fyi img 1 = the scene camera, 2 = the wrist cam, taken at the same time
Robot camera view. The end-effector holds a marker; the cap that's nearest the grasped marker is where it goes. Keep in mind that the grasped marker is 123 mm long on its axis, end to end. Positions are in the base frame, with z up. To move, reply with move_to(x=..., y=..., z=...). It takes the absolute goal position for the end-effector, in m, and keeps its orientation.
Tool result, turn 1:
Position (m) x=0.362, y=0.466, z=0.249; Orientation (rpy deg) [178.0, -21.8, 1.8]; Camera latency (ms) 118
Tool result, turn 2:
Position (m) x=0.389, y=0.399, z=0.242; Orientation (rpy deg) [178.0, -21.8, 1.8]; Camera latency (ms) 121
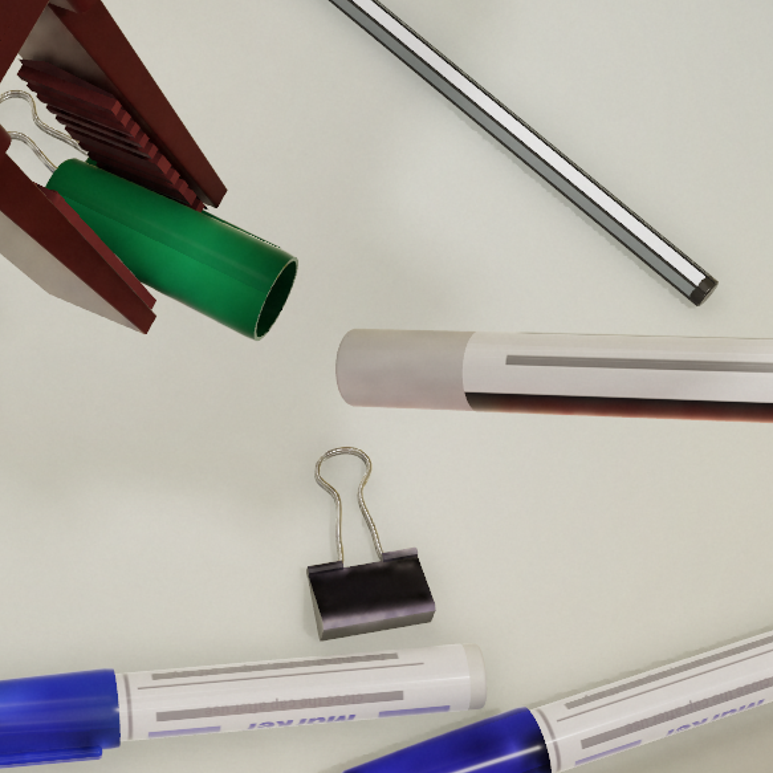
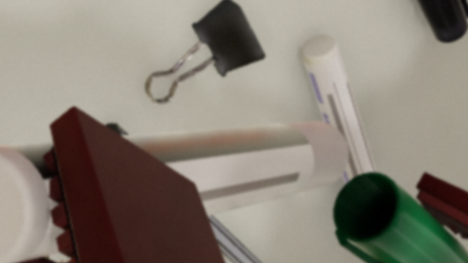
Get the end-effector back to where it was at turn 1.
move_to(x=0.362, y=0.466, z=0.249)
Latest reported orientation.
[178.0, -21.8, 1.8]
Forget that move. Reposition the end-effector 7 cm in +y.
move_to(x=0.389, y=0.469, z=0.242)
